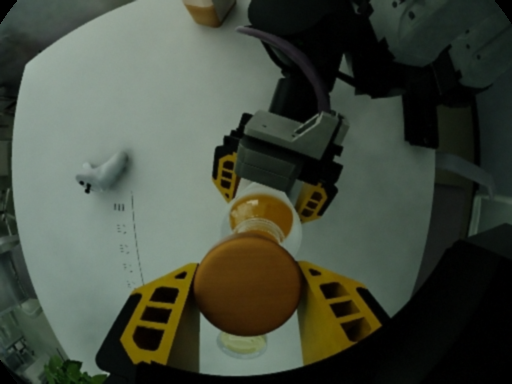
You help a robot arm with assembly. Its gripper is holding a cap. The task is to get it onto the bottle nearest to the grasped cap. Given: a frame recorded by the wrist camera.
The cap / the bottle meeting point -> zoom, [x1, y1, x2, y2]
[150, 190, 310, 350]
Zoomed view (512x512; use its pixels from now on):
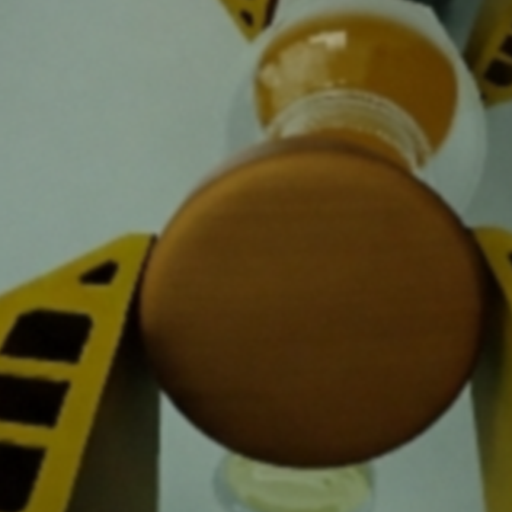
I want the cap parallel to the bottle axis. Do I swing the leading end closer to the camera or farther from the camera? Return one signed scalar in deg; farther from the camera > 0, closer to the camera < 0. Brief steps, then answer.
Leading end at (307, 273)
20 mm back along its center line: (314, 311)
If it were straight, that would be at (293, 337)
The difference has a component of 26.5 px closer to the camera
At about 5.48 px/mm, that's 26.5 / 5.48 = 4.8 mm
Its tail end leans asin(4.8 / 20) = 14° that way, so its leading end points farther from the camera
Answer: -14
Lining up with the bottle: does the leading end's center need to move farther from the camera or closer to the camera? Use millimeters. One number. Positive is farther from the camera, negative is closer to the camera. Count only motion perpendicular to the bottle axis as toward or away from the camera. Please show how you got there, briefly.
Leading end at (307, 273), bottle at (338, 206)
Gap along the axis ≈ 10.6 mm
Pushed straight on, it lands at (313, 246)
Its miss has a component of 44.2 px farther from the camera
Scale that way ≈ 4.79 px/mm
Offset = 44.2 / 4.79 = 9.2 mm
Answer: -9.2
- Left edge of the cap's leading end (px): (166, 247)
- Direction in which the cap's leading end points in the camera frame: [-0.10, 0.10, 0.99]
